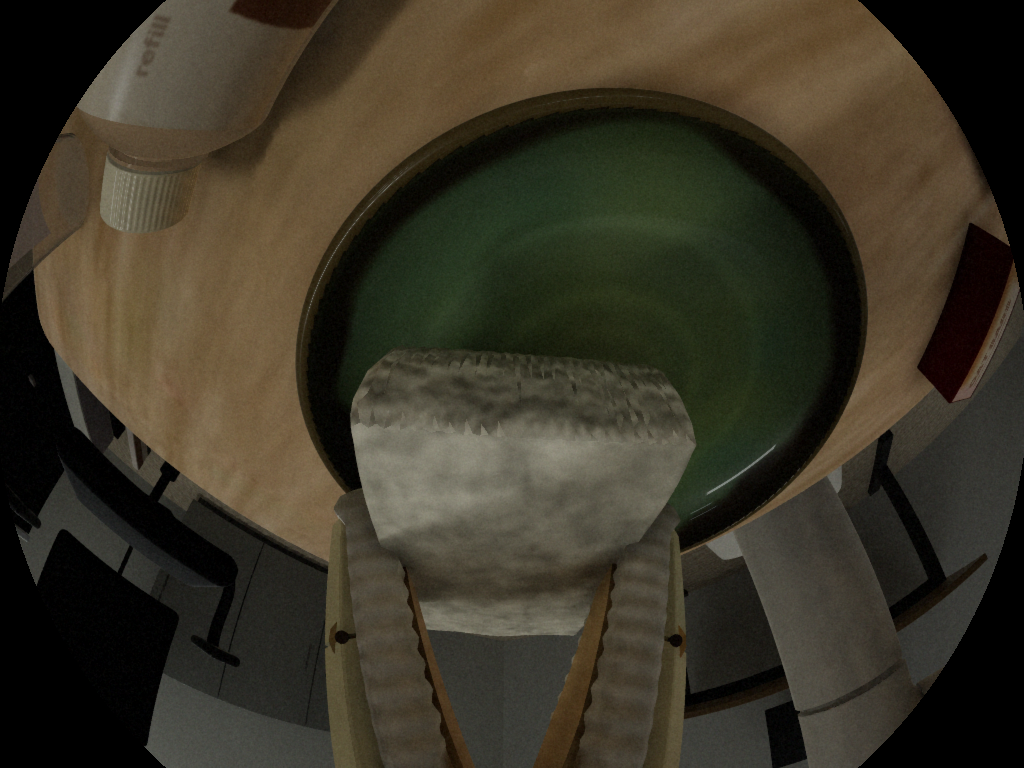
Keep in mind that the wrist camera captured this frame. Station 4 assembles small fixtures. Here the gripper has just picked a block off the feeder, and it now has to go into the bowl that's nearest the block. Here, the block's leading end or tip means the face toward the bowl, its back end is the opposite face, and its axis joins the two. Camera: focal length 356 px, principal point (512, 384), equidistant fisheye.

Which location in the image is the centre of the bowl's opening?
(617, 459)
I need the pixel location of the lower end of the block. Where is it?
(509, 501)
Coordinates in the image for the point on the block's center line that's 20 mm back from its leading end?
(509, 554)
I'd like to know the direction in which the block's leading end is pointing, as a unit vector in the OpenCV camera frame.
[-0.01, -0.53, 0.85]
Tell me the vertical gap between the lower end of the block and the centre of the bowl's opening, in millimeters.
7
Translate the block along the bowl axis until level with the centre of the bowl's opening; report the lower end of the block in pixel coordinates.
(509, 482)
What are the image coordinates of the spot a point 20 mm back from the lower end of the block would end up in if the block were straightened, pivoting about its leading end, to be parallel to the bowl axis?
(508, 557)
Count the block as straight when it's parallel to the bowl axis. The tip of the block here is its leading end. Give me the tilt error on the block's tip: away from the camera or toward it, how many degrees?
Away from the camera, 6°
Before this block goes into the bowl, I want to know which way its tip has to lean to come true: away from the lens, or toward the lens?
Toward the lens
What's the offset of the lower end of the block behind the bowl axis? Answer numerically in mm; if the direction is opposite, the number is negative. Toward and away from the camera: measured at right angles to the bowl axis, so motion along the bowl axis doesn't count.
5
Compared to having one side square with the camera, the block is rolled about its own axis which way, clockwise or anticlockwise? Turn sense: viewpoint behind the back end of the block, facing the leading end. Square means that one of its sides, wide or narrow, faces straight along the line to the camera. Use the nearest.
clockwise
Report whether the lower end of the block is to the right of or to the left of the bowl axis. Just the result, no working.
left
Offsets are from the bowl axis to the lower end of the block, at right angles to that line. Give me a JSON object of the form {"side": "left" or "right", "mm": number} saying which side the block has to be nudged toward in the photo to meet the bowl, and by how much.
{"side": "right", "mm": 36}
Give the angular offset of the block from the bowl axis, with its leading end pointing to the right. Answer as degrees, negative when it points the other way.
-2
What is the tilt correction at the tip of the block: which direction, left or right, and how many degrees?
Right, 2°
